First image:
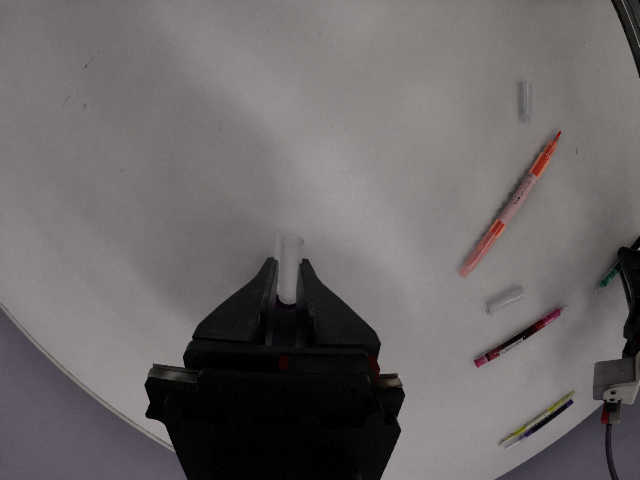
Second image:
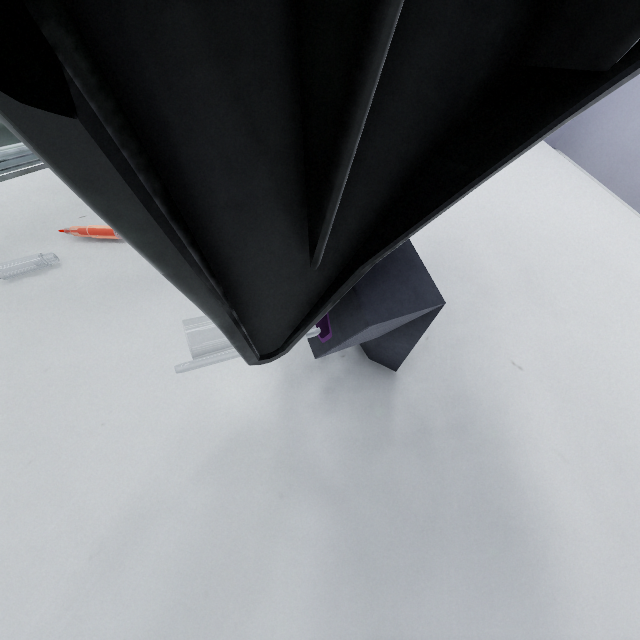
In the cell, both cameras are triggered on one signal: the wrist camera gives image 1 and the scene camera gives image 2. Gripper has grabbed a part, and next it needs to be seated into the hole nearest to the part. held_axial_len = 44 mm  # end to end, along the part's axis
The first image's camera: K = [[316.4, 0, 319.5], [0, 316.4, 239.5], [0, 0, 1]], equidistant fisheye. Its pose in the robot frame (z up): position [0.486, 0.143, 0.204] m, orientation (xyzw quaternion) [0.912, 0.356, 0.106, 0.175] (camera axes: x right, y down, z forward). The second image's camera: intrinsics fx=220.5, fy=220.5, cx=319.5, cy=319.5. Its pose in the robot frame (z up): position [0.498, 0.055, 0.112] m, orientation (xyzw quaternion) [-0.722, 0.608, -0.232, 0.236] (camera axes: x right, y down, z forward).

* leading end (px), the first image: (285, 296)
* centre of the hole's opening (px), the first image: (285, 299)
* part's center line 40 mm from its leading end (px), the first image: (289, 239)
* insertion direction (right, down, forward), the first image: [-0.09, 0.79, 0.60]
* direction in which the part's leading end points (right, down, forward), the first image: [-0.11, 0.82, 0.55]
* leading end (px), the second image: (311, 315)
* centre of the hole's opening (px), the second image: (316, 313)
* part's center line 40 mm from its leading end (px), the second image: (187, 346)
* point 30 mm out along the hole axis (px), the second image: (232, 332)
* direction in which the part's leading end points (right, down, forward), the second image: [0.85, -0.23, 0.48]
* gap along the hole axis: 2.0 mm
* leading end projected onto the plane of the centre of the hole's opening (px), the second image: (315, 314)
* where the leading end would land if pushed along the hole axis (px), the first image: (285, 298)
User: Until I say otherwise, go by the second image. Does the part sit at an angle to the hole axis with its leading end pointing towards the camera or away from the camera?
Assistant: towards
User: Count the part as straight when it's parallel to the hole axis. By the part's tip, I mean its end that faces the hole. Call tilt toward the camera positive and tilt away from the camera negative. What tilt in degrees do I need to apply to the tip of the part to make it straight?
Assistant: -3.0°
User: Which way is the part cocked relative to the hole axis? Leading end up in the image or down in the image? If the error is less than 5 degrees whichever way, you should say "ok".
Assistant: ok
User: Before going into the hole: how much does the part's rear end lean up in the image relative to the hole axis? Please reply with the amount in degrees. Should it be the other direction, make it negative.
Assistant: -1.2
